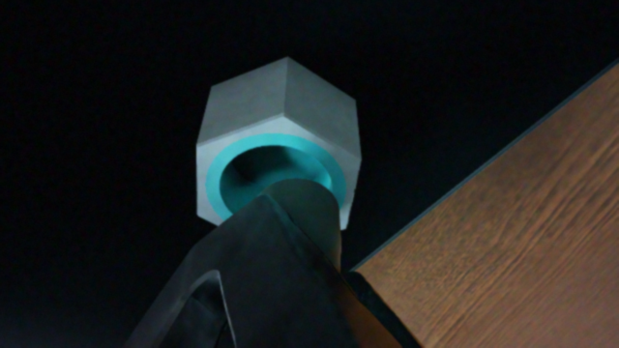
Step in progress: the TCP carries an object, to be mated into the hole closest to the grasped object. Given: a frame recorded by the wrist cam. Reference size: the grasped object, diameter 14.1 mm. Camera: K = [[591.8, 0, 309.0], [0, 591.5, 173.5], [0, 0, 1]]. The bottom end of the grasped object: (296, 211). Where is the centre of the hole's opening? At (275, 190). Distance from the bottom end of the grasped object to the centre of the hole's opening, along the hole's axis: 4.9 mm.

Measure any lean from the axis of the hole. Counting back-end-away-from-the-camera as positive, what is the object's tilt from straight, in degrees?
-5 degrees
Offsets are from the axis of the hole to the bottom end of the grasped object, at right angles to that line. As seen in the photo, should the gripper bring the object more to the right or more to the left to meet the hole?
It should bring it more to the left.
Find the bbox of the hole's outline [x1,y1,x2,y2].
[219, 145, 332, 230]
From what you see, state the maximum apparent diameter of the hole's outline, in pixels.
113
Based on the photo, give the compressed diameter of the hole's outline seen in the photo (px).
85
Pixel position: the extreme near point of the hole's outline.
(277, 145)
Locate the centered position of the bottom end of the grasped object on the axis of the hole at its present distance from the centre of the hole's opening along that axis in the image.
(274, 210)
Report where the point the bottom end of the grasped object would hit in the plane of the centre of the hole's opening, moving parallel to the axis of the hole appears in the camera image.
(297, 191)
